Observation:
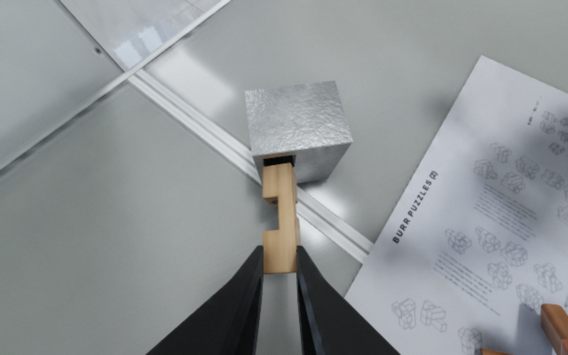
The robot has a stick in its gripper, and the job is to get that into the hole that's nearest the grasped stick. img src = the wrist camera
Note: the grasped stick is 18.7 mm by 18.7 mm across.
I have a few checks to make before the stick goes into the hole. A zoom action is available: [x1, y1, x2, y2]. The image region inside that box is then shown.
[190, 110, 360, 280]
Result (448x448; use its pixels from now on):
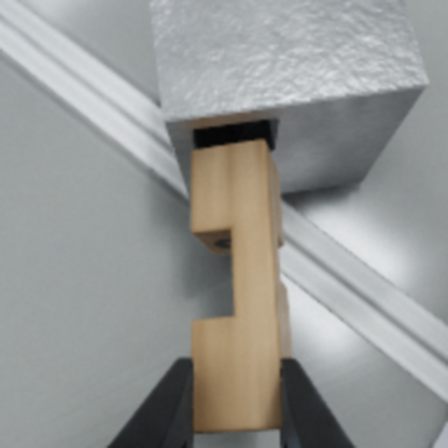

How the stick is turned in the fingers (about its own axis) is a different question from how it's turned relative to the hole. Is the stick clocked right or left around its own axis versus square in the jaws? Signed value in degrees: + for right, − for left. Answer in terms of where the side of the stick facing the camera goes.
-13

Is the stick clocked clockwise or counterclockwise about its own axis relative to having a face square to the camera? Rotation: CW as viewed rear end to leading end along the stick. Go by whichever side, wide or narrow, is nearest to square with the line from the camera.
Counterclockwise

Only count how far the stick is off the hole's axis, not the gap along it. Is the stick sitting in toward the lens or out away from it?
out

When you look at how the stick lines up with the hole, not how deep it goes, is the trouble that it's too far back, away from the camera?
Yes

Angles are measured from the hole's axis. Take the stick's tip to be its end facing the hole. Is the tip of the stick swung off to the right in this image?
Yes.

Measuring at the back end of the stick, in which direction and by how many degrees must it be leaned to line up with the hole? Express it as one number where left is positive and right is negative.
-6°

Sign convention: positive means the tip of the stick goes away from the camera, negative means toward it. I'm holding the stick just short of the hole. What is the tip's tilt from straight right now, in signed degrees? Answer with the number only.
7

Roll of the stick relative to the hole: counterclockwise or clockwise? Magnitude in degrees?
13° counterclockwise

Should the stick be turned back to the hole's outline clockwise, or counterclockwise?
clockwise
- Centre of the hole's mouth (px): (235, 141)
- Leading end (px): (236, 159)
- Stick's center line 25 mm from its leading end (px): (240, 255)
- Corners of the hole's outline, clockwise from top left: (189, 129), (279, 117), (274, 151), (197, 162)
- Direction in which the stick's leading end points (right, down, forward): [-0.04, -0.90, 0.43]
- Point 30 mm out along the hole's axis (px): (254, 262)
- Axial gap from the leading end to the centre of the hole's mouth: 0.3 cm
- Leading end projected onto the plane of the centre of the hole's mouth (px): (235, 149)
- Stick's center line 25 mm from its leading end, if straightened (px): (251, 257)
